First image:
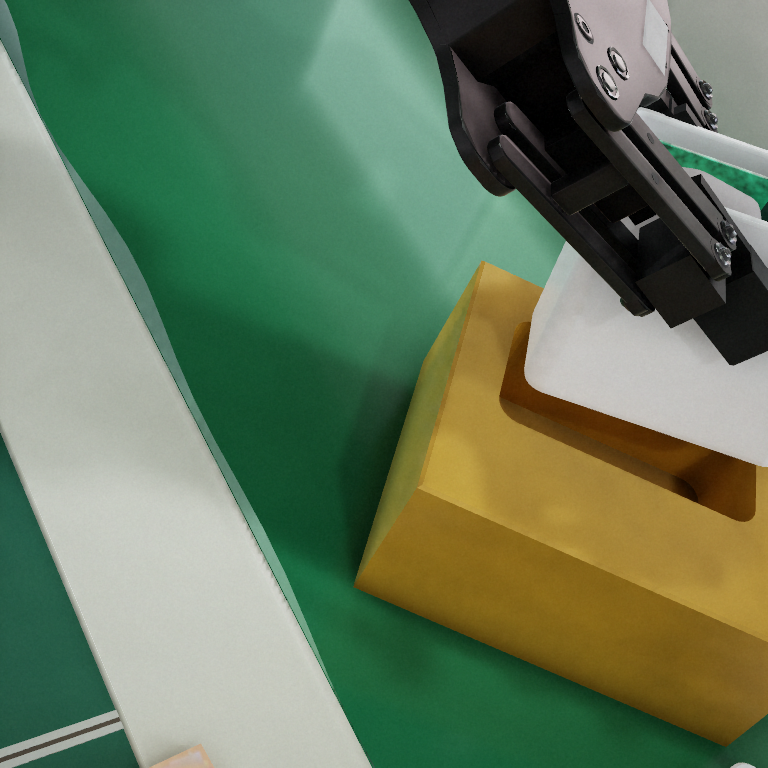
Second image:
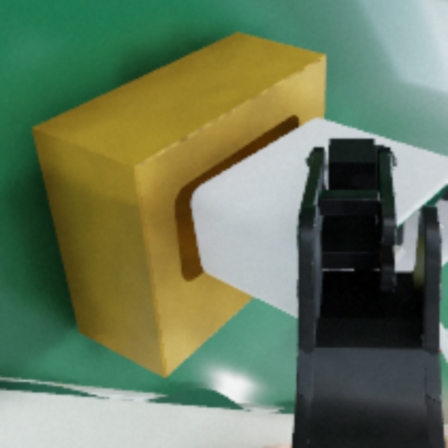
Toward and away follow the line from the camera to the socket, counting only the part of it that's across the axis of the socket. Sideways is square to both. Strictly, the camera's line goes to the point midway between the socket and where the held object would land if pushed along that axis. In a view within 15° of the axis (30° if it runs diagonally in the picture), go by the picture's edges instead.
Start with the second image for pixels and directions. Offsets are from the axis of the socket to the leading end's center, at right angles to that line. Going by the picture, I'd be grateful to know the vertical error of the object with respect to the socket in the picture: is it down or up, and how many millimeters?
Up, 3.0 mm

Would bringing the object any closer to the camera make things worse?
Yes

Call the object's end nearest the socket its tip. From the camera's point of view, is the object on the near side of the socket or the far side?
The near side.

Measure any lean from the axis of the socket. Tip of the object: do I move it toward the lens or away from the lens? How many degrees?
Toward the lens, 7°
